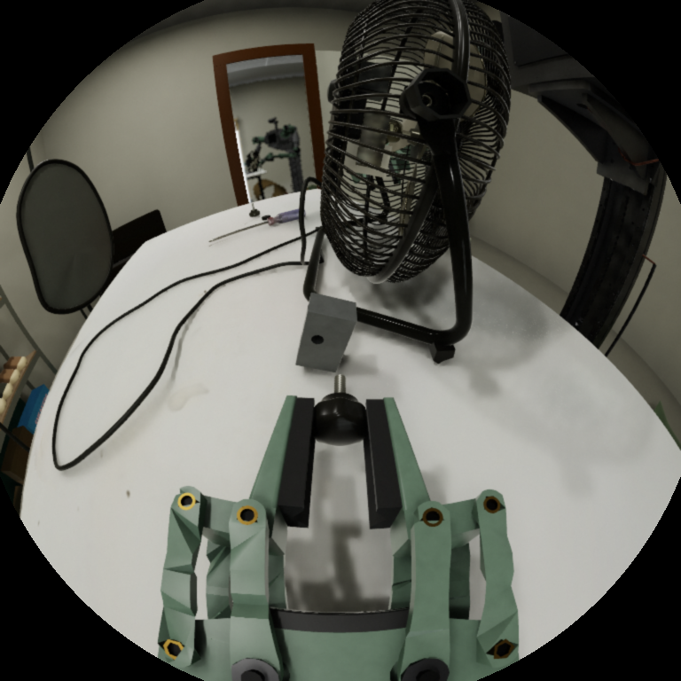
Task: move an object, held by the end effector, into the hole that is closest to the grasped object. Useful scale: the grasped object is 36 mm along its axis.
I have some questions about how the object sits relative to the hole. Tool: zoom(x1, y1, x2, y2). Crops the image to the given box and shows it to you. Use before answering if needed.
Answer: zoom(270, 290, 430, 450)
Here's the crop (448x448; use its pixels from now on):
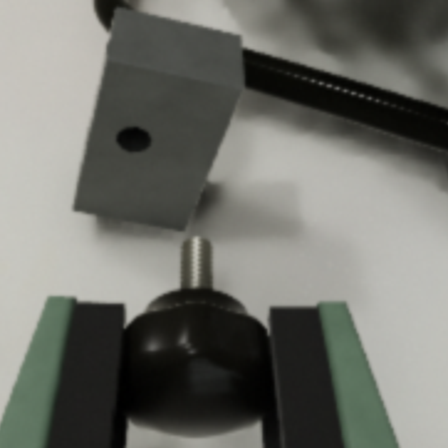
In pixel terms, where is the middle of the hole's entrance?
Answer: [133, 139]
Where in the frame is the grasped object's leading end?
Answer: [196, 248]
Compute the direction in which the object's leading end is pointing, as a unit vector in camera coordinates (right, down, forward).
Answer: [0.01, -0.61, 0.79]
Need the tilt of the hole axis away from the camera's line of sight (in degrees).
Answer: 44
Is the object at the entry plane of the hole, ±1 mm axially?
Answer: no
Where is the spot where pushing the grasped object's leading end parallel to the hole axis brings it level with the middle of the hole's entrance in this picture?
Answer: [198, 132]
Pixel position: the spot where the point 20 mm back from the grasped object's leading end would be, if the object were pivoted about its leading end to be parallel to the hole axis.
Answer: [195, 342]
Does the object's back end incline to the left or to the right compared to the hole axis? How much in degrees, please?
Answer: 0 degrees
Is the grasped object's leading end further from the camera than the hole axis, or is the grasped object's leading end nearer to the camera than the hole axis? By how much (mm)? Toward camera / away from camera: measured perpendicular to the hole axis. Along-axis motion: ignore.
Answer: 3.5 mm nearer
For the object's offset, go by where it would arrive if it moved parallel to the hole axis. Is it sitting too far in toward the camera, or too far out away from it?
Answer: Too far in toward the camera
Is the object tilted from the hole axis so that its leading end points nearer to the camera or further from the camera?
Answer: further
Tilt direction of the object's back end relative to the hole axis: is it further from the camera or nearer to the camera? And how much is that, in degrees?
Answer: 6 degrees nearer
